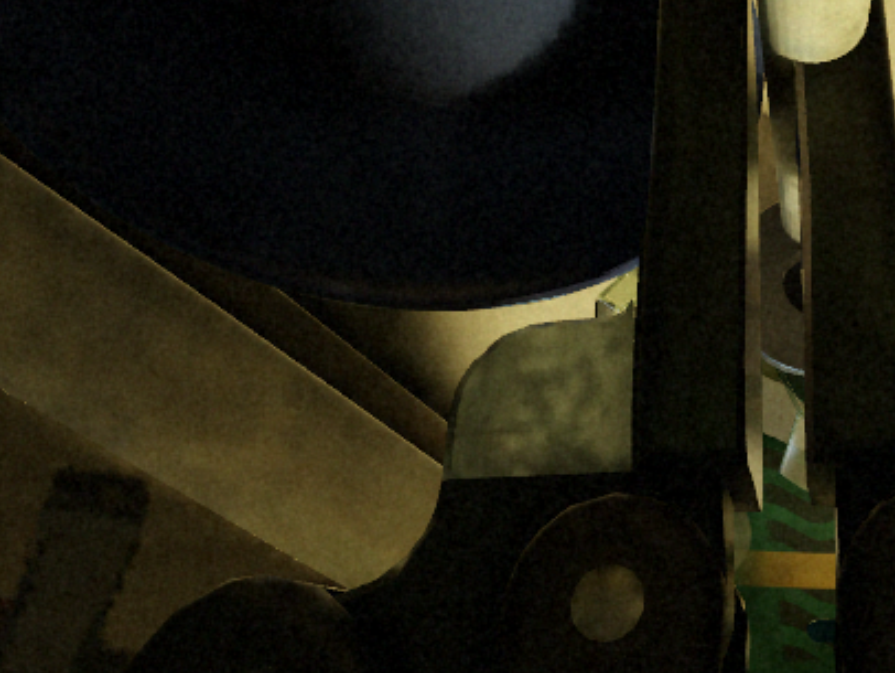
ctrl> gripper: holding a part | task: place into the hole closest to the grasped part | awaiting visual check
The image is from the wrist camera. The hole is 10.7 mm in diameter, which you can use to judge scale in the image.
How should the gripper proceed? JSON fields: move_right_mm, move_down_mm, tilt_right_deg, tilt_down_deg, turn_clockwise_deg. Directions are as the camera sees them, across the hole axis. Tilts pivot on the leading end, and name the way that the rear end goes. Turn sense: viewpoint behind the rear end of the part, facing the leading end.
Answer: {"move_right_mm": 1.6, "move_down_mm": 8.3, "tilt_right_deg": 2, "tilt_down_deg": 2, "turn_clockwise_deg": 0}
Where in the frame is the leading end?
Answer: (808, 218)
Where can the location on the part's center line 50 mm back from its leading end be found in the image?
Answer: (810, 127)
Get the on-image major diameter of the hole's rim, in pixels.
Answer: 72 px
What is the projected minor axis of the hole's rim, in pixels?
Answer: 70 px
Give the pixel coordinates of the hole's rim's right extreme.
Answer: (853, 280)
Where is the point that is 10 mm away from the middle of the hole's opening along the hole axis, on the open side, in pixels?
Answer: (821, 274)
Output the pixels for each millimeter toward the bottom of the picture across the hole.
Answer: 6.7
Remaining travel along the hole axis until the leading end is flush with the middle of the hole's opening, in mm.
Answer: Hard to tell when looking along the axis: roughly 3 to 21 mm. A side view would help.
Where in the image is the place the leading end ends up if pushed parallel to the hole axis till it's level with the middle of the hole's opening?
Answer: (807, 225)
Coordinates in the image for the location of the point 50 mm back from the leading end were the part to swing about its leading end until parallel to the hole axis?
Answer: (826, 143)
